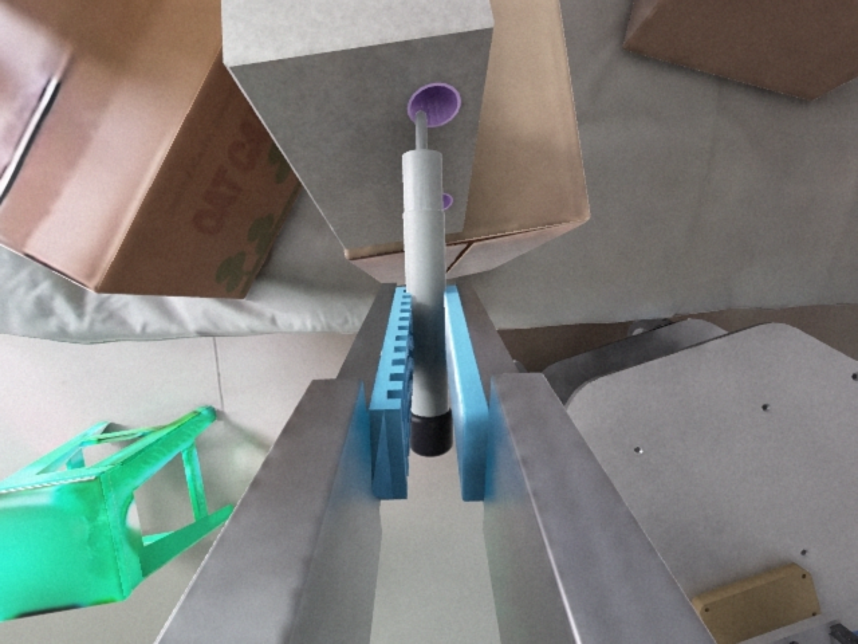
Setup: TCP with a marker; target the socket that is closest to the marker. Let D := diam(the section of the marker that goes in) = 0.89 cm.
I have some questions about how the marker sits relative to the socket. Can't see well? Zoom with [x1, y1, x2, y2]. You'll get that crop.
[360, 50, 560, 250]
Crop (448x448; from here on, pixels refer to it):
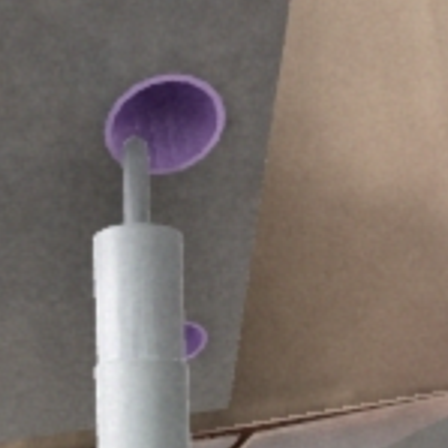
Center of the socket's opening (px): (164,128)
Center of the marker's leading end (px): (134,136)
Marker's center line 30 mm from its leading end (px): (144,445)
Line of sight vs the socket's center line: 47°
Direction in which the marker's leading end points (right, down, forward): [-0.03, -0.99, -0.15]

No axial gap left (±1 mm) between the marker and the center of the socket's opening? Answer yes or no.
Yes
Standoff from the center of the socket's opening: 0.0002 m
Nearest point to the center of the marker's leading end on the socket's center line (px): (165,129)
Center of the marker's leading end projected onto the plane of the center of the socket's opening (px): (134,135)

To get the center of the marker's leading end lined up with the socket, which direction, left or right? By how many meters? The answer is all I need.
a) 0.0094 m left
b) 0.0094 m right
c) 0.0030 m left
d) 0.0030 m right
d

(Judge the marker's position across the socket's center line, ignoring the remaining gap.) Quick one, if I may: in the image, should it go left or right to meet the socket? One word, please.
right

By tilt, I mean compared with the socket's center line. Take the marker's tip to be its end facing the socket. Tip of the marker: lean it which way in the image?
Left

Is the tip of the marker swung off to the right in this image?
Yes.

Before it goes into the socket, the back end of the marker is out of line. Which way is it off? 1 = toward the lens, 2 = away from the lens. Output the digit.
2
